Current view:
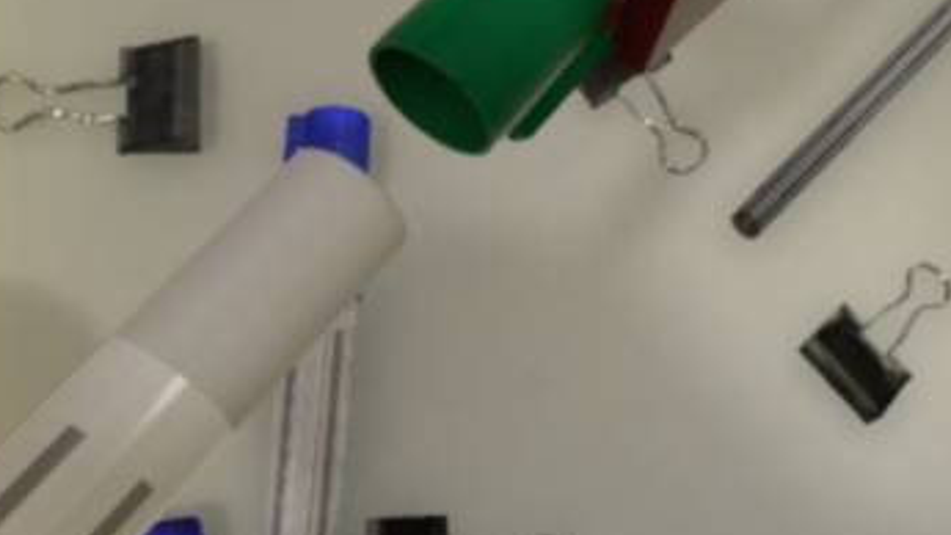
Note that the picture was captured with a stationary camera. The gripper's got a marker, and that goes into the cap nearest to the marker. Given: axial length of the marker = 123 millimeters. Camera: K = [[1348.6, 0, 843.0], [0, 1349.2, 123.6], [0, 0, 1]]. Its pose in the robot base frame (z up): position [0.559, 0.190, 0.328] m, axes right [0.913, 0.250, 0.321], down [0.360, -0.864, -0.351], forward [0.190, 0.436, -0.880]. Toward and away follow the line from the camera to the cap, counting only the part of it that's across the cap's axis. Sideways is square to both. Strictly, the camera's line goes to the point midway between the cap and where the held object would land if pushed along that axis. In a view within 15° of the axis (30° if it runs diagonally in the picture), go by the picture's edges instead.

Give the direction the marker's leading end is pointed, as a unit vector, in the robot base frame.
[0.29, 0.95, -0.12]
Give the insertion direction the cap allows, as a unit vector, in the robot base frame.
[0.30, 0.95, -0.10]
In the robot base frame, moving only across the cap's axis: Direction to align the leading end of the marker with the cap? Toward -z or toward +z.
-z
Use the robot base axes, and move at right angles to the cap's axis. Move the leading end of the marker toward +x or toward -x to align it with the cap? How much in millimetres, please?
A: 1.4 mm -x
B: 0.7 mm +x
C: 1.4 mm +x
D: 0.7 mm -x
A
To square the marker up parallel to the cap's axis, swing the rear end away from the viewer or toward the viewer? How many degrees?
away, 1°
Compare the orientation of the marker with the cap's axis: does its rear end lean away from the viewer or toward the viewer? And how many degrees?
toward, 1°
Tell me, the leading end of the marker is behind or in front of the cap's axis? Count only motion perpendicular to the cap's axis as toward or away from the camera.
in front
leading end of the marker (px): (355, 193)
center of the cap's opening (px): (430, 100)
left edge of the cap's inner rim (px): (376, 52)
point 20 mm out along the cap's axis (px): (293, 240)
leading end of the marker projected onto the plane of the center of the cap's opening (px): (443, 102)
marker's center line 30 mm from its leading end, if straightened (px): (114, 444)
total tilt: 1°
